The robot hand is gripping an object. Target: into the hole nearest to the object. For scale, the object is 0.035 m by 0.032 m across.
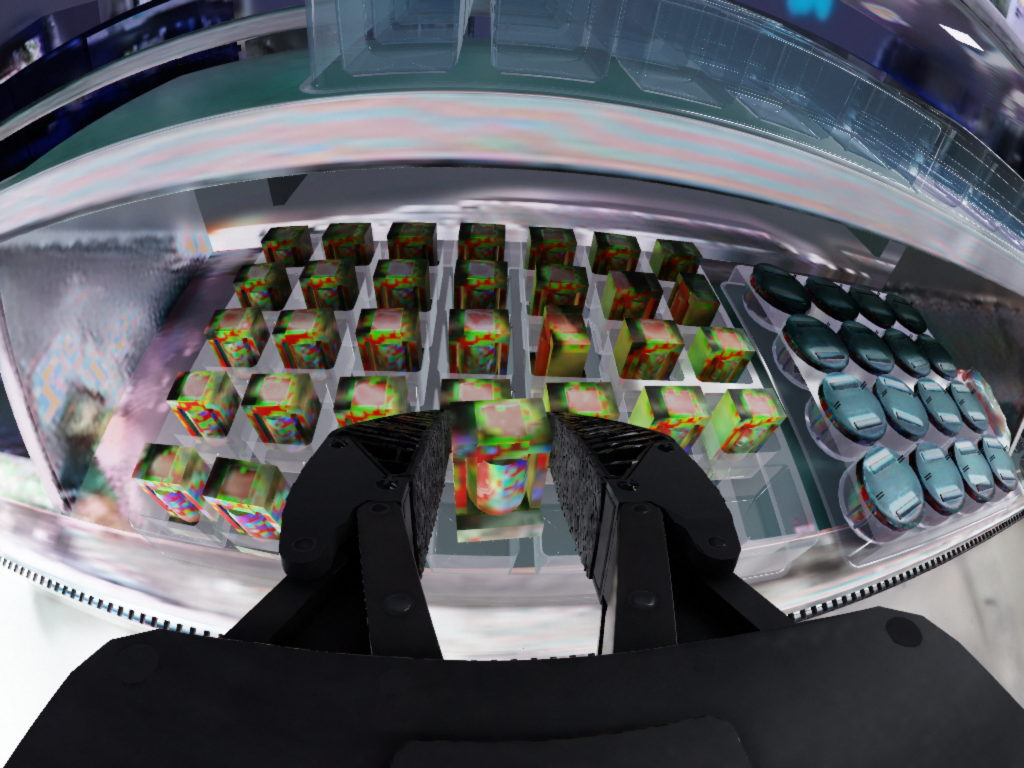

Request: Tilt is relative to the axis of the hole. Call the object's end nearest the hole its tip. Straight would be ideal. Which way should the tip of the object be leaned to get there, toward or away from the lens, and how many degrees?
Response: Away from the lens, 9°

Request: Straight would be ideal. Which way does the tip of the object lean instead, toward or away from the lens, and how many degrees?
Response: Toward the lens, 9°

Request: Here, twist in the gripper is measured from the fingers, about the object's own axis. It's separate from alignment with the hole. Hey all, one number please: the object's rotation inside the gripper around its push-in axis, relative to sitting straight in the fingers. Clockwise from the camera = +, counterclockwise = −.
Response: -6°

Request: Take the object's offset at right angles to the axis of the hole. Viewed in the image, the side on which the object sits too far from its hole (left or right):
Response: Right

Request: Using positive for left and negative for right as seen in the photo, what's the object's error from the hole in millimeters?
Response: -9.5 mm

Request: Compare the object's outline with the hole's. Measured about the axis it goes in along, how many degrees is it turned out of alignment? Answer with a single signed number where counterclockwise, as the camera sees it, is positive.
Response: +6 degrees
